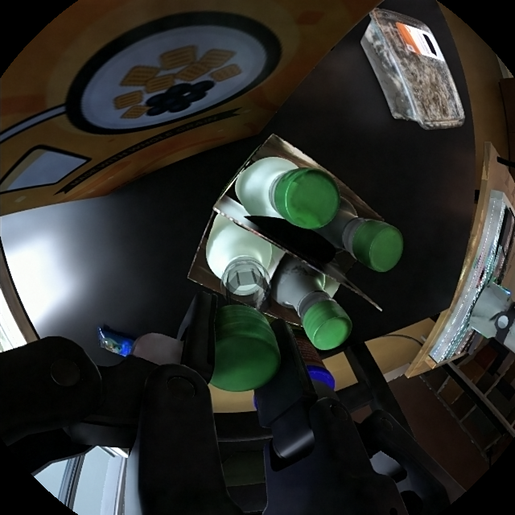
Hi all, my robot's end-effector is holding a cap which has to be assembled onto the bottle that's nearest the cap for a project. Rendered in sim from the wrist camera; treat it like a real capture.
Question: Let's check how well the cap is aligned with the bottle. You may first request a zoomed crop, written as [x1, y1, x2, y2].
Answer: [170, 250, 320, 400]
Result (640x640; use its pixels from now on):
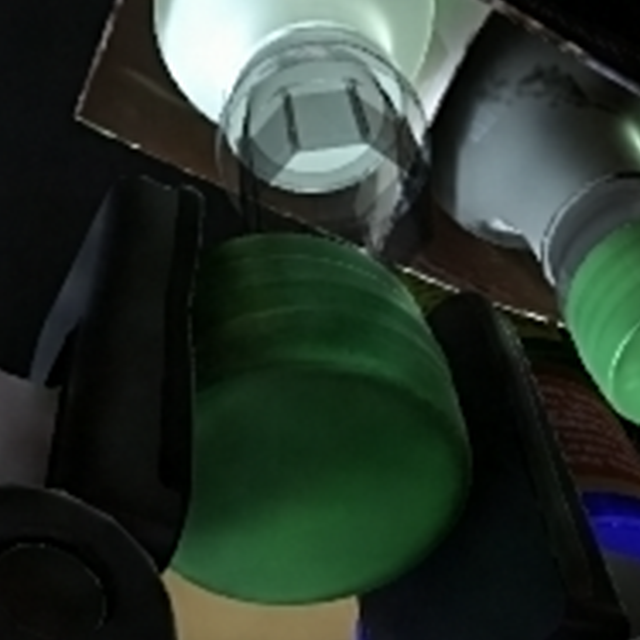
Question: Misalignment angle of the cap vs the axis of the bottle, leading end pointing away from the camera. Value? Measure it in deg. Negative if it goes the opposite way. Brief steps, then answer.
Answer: If it were straight, the cap would be seen about 40° from end-on
It's seen about 36° from end-on
Its back end leans 40 - 36 = 4° nearer to the camera, so its leading end points further from the camera
So: 4
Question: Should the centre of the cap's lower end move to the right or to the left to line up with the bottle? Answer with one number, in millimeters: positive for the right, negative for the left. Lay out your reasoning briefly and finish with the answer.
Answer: Leading end at (276, 358), bottle at (339, 219)
Gap along the axis ≈ 21.1 mm
Pushed straight on, it lands at (264, 226)
Its miss has a component of 74.9 px to the left
Scale that way ≈ 9.63 px/mm
Offset = 74.9 / 9.63 = 7.8 mm
So: 7.8
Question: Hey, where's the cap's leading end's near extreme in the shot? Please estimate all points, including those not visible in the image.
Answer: (251, 226)
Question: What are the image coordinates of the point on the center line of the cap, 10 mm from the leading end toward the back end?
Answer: (291, 434)
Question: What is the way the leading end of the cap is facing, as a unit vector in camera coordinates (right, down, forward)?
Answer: [-0.19, -0.27, 0.94]
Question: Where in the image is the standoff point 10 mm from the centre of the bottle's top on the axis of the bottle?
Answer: (351, 275)
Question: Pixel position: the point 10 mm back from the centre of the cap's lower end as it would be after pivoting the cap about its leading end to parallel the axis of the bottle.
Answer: (285, 441)
